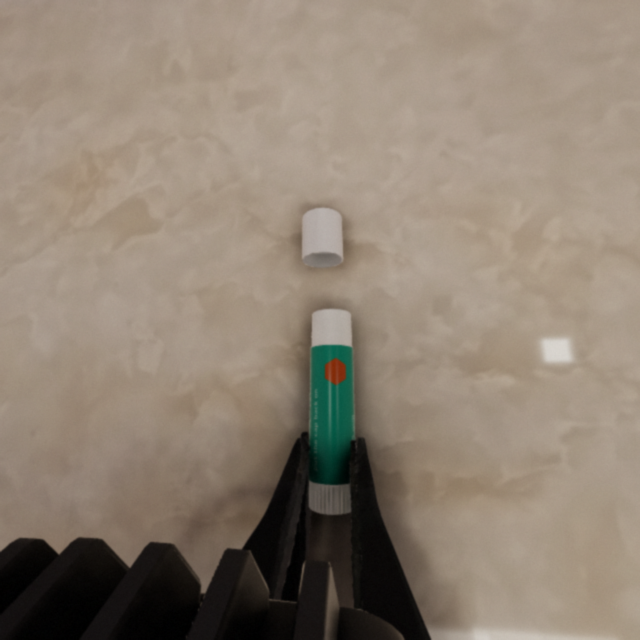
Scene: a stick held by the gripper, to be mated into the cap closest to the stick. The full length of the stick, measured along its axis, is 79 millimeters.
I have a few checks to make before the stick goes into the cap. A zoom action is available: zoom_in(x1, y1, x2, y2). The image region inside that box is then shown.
zoom_in(170, 200, 480, 510)
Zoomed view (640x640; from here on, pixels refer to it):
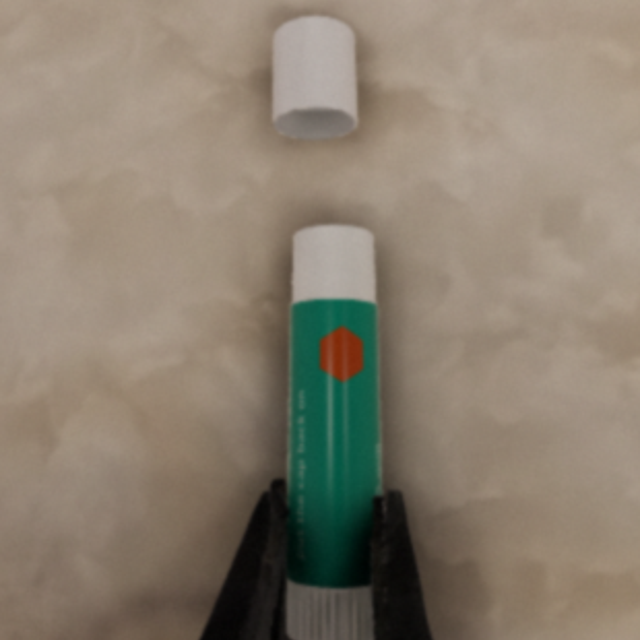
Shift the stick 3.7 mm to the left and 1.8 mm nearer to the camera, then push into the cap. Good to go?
No. Tilt the stick's back end 4 degrees further from the camera, pivoting on its leading end. Then make that move, and push it straight in.
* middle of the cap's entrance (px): (315, 124)
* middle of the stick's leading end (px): (333, 236)
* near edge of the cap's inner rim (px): (314, 107)
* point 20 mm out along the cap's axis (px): (316, 209)
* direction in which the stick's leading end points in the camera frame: [0.01, -0.96, 0.27]
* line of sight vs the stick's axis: 73 degrees
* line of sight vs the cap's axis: 68 degrees
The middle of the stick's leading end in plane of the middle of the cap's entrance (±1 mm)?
no
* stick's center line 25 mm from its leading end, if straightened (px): (335, 349)
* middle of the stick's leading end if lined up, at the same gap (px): (316, 234)
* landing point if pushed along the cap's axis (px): (331, 127)
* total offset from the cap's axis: 4.1 mm
